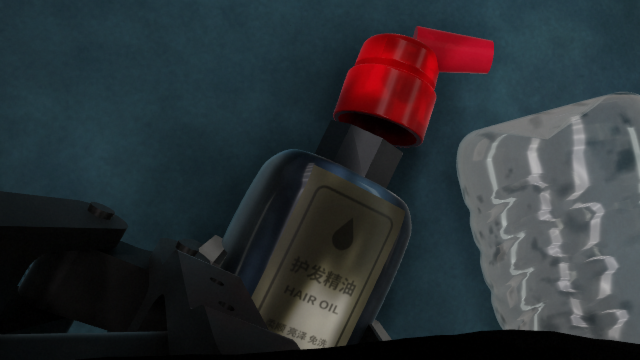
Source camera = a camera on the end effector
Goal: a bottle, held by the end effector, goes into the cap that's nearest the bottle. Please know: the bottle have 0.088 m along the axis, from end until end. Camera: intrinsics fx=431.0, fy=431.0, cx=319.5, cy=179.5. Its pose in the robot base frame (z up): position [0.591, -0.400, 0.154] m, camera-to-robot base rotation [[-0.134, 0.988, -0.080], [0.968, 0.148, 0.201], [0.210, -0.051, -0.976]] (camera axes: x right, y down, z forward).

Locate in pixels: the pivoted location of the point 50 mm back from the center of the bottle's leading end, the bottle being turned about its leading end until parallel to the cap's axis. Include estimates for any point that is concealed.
(315, 292)

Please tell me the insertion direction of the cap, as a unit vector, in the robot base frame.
[-0.98, 0.20, -0.02]

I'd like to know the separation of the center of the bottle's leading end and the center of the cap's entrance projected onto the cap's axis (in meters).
0.0064 m

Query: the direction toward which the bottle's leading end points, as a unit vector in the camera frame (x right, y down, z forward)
[0.44, -0.90, 0.05]

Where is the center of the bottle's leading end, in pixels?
(366, 139)

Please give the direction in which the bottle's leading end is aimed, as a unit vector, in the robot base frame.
[-0.95, 0.30, 0.09]

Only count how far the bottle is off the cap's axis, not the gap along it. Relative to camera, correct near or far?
Far

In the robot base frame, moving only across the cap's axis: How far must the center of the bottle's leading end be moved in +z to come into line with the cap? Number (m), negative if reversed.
-0.0079

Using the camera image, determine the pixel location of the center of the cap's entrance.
(376, 130)

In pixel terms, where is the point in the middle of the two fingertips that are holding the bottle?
(281, 310)

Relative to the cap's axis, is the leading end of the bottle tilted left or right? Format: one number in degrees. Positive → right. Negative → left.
7

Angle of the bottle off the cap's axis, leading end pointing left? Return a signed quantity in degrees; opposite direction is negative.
-7

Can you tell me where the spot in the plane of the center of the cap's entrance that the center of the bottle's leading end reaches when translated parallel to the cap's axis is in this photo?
(372, 120)

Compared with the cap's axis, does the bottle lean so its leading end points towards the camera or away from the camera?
towards

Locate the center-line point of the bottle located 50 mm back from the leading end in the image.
(297, 282)
